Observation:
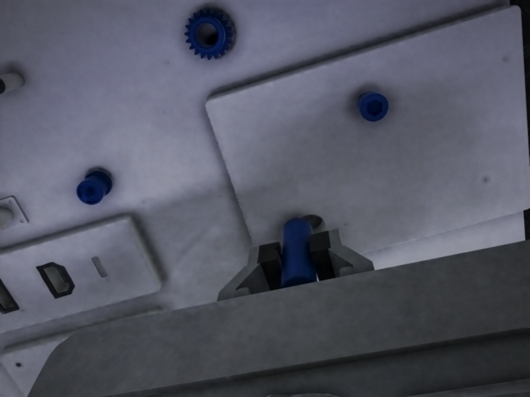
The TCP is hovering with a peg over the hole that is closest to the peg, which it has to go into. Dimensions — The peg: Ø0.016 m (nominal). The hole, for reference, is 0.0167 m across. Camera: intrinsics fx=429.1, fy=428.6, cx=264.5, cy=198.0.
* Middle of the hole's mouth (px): (310, 228)
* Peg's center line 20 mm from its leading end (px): (298, 252)
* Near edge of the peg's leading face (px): (294, 217)
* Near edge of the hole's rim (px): (307, 215)
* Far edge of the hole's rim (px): (313, 241)
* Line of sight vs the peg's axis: 33 degrees
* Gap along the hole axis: 0.0048 m
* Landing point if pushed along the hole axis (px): (296, 226)

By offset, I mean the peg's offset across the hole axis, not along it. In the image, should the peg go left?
No

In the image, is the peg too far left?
Yes

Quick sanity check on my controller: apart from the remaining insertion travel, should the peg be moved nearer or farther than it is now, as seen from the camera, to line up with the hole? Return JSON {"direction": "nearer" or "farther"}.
{"direction": "farther"}

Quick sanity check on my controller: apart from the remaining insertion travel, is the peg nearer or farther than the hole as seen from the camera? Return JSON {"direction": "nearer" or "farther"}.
{"direction": "nearer"}

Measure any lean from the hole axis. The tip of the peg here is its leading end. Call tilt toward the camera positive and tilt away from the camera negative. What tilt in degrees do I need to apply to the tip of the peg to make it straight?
-5°

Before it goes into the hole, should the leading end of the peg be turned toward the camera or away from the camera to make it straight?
away
